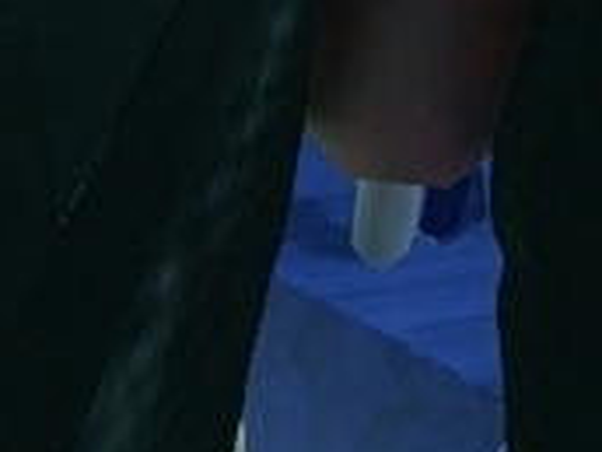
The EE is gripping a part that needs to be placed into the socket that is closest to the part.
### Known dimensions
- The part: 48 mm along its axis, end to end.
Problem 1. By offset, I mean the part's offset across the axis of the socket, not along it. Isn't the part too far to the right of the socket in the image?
No

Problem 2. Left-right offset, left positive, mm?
3 mm

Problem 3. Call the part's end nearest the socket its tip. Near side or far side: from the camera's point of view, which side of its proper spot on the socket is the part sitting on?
Near side

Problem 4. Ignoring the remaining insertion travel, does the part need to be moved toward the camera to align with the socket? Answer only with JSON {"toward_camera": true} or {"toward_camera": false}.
{"toward_camera": false}

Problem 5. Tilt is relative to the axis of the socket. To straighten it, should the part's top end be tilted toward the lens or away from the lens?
Toward the lens, 2 degrees.

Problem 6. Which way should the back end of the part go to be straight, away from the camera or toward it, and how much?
Toward the camera, 2 degrees.
